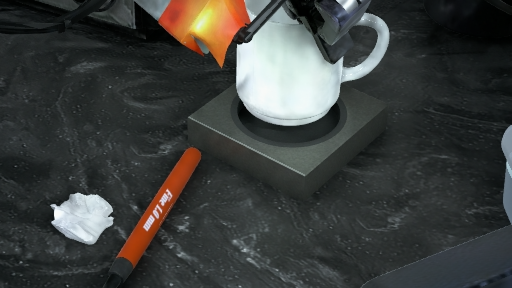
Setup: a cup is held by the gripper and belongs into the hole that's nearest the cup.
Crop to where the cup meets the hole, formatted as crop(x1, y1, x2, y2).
crop(200, 0, 380, 180)
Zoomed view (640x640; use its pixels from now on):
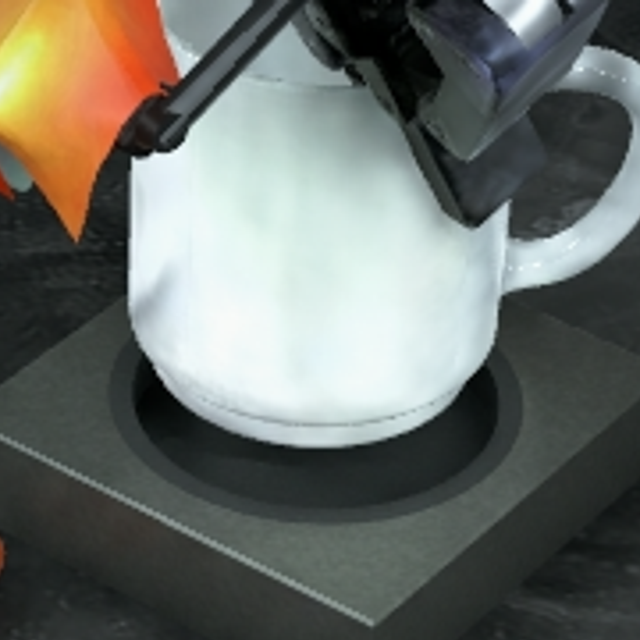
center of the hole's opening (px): (315, 395)
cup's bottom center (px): (310, 356)
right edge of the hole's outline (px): (499, 405)
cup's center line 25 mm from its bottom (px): (316, 257)
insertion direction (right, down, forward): [-0.03, 0.78, 0.62]
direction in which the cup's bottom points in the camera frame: [-0.03, 0.79, 0.62]
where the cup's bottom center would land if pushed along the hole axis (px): (309, 367)
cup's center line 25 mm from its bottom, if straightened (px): (315, 258)
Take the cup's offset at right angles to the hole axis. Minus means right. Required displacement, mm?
-1.7 mm
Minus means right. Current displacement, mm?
1.7 mm
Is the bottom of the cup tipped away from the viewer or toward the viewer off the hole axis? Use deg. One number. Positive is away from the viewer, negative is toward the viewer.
0
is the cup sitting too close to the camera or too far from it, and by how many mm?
too far from the camera, 9.6 mm
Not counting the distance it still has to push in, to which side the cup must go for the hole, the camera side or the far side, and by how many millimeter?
To the camera side, 9.6 mm.
